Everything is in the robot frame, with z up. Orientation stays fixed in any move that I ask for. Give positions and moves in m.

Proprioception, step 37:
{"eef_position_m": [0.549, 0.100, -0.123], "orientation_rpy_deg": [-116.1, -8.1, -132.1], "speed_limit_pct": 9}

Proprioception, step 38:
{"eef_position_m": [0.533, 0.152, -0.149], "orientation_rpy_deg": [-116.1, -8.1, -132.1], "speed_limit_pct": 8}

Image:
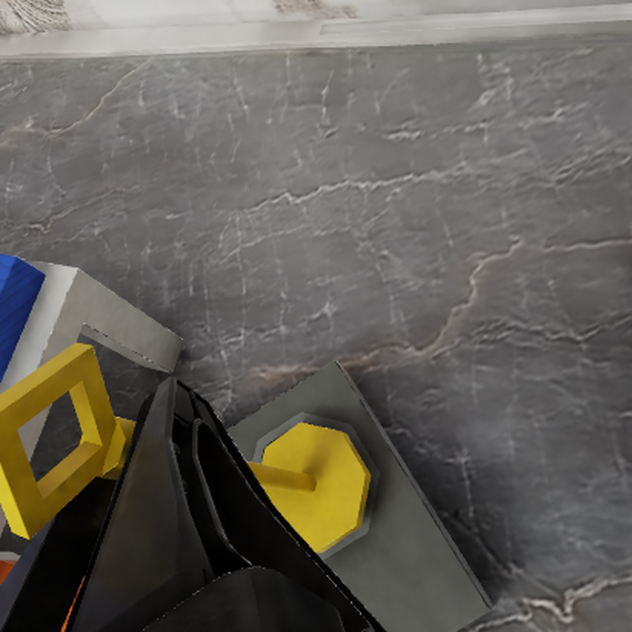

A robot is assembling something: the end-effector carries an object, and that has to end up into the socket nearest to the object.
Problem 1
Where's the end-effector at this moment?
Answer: [0.533, 0.152, -0.149]
